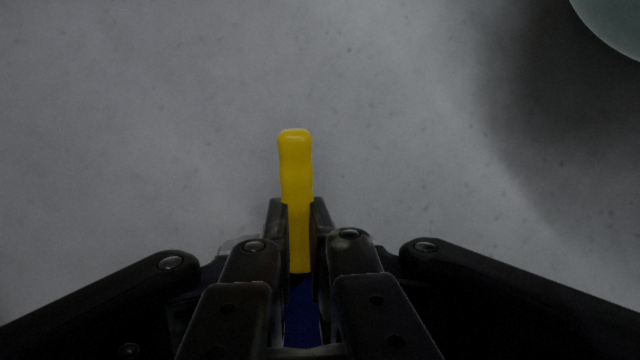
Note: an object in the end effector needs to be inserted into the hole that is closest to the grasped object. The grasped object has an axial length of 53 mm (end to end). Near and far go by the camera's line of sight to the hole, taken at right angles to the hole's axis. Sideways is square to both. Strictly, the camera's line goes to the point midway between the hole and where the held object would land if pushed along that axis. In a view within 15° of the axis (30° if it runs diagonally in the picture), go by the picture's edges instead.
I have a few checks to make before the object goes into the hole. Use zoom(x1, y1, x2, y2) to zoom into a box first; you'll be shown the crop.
zoom(230, 160, 400, 330)
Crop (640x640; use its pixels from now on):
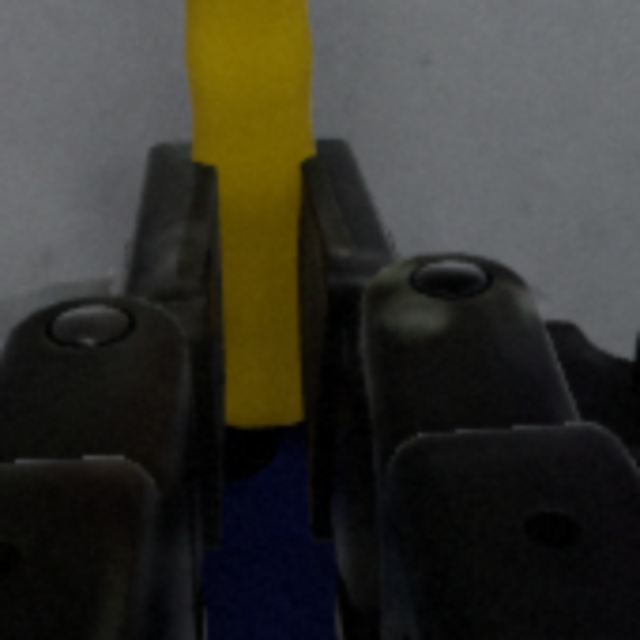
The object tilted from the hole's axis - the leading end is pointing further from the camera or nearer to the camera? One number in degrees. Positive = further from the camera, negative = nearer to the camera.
-8
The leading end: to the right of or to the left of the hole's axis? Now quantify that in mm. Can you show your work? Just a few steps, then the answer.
Leading end at (266, 407), hole at (210, 431)
Gap along the axis ≈ 1.5 mm
Pushed straight in, it lands at (270, 417)
Its miss has a component of 60.6 px to the right
Scale that way ≈ 9.96 px/mm
Offset = 60.6 / 9.96 = 6.1 mm
So: 6.1 mm right
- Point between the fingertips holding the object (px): (255, 223)
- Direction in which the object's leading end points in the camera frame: [0.03, 0.95, 0.30]
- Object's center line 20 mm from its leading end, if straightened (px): (203, 256)
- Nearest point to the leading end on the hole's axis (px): (205, 421)
